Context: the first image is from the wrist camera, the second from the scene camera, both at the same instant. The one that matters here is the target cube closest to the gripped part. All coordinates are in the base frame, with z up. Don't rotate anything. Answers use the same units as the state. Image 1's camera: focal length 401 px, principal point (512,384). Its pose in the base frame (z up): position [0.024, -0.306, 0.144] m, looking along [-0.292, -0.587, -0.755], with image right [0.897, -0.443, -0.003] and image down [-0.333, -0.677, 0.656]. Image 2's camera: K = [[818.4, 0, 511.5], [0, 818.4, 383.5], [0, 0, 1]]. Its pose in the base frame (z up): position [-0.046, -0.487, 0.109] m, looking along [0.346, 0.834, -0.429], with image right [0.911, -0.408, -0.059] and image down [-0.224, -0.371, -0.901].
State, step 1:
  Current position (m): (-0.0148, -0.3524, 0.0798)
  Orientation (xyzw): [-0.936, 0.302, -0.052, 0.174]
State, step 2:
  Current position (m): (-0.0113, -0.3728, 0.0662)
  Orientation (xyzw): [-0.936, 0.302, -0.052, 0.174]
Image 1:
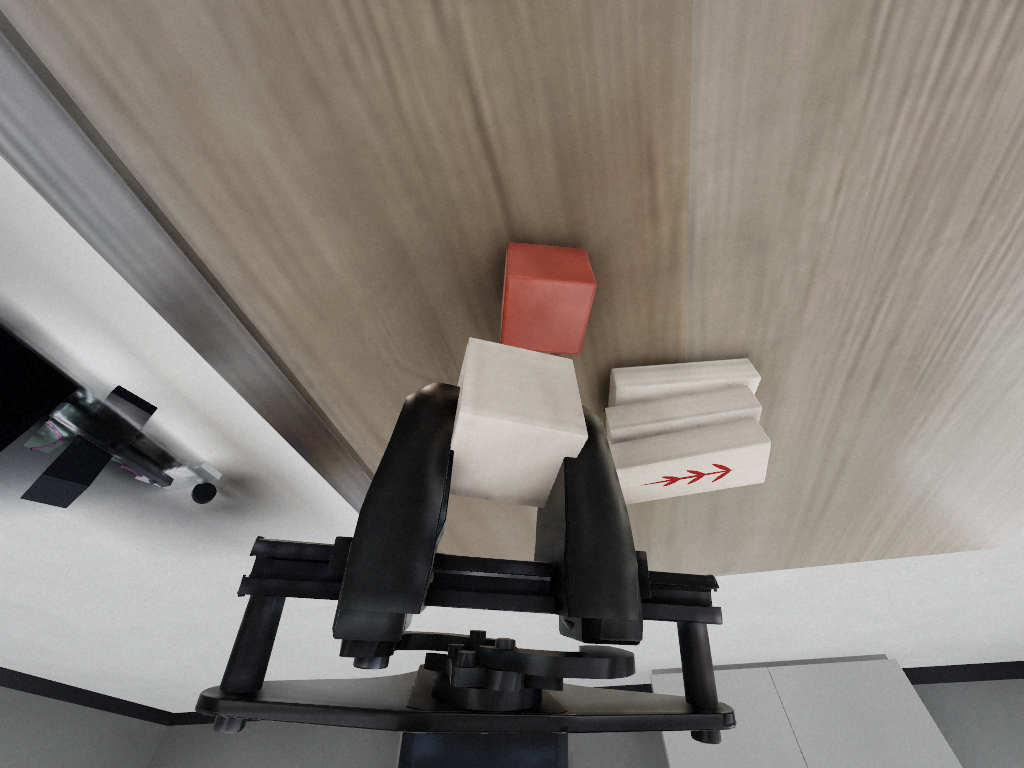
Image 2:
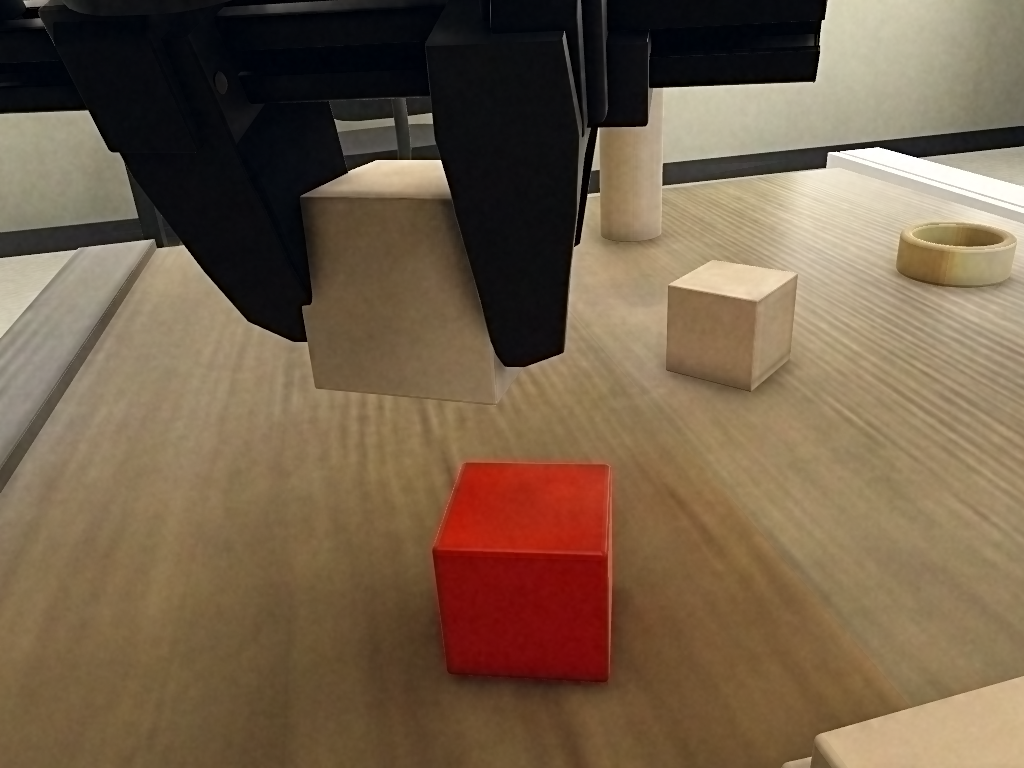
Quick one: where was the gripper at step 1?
(-0.0148, -0.3524, 0.0798)

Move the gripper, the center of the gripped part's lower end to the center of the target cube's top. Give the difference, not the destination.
(0.0129, -0.0017, -0.0300)
